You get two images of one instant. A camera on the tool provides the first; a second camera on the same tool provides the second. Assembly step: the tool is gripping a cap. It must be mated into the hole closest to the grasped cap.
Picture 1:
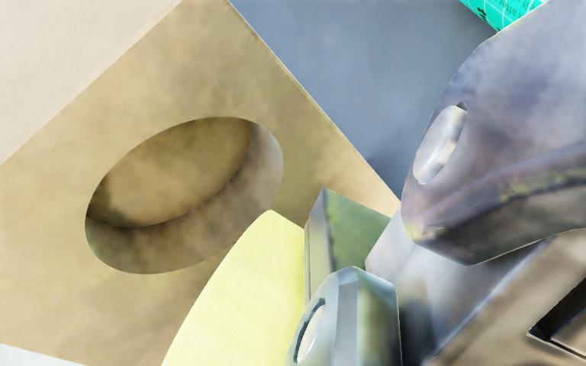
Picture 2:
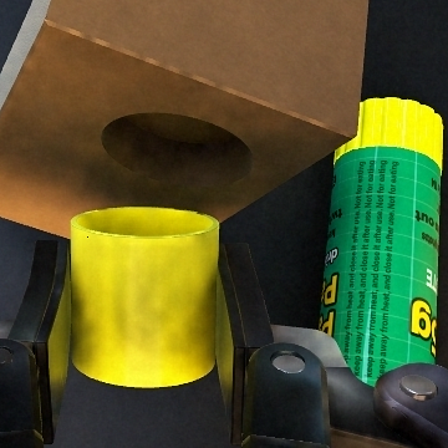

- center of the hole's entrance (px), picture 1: (190, 201)
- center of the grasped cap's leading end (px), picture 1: (216, 300)
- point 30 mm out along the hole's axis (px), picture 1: (280, 355)
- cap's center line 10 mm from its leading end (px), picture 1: (276, 338)
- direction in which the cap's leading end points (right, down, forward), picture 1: [-0.85, -0.50, 0.14]
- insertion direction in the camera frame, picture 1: [-0.48, -0.66, 0.58]
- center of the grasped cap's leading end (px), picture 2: (144, 220)
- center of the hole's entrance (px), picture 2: (176, 152)
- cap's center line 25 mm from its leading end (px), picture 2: (143, 339)
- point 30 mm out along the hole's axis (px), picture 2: (150, 285)
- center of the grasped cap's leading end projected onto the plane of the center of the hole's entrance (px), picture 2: (160, 145)
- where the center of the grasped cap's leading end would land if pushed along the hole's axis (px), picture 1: (170, 216)

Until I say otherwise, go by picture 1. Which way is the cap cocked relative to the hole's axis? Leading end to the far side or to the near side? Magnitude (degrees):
near side, 22.0°

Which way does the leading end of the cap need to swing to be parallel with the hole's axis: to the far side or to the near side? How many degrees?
far side, 22.0°

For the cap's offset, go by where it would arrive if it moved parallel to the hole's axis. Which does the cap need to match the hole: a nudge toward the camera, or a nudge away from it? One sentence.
It needs a nudge toward the camera.

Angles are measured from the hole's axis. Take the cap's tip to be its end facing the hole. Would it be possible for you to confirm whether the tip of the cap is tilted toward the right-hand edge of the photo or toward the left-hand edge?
It is tilted toward the left-hand edge.

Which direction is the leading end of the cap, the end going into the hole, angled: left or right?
left

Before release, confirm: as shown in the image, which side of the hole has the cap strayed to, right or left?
Left

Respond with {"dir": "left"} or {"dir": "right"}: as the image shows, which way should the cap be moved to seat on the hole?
{"dir": "right"}

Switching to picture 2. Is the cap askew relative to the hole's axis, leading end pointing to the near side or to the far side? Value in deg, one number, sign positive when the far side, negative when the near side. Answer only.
-33.5

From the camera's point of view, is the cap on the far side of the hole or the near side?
The near side
